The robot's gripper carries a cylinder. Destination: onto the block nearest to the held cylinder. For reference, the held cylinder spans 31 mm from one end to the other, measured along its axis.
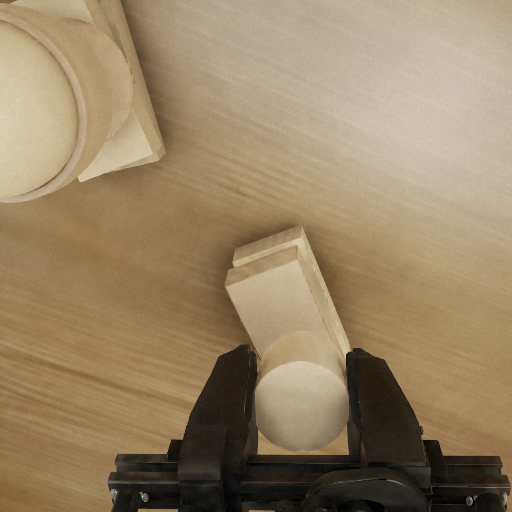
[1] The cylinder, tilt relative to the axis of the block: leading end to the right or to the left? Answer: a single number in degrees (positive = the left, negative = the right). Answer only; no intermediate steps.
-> -1
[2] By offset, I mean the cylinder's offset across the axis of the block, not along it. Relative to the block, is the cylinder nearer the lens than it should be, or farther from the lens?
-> Nearer
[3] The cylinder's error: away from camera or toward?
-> Toward the camera.
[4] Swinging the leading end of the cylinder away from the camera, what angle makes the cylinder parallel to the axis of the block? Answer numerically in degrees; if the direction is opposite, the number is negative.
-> -14
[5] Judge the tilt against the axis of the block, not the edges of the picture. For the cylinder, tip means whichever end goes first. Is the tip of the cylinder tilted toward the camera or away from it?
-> away
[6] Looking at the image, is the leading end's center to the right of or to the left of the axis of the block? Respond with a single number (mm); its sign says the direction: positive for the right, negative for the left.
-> 4
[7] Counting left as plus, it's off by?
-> -4 mm
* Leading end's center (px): [302, 369]
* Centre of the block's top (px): [290, 338]
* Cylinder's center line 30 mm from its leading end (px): [301, 405]
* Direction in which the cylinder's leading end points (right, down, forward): [0.08, -0.16, 0.98]
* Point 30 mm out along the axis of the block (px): [289, 383]
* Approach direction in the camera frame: [0.06, -0.38, 0.92]
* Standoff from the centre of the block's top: 26 mm
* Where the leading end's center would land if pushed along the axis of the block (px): [301, 332]
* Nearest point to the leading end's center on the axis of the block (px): [289, 376]
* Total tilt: 14°
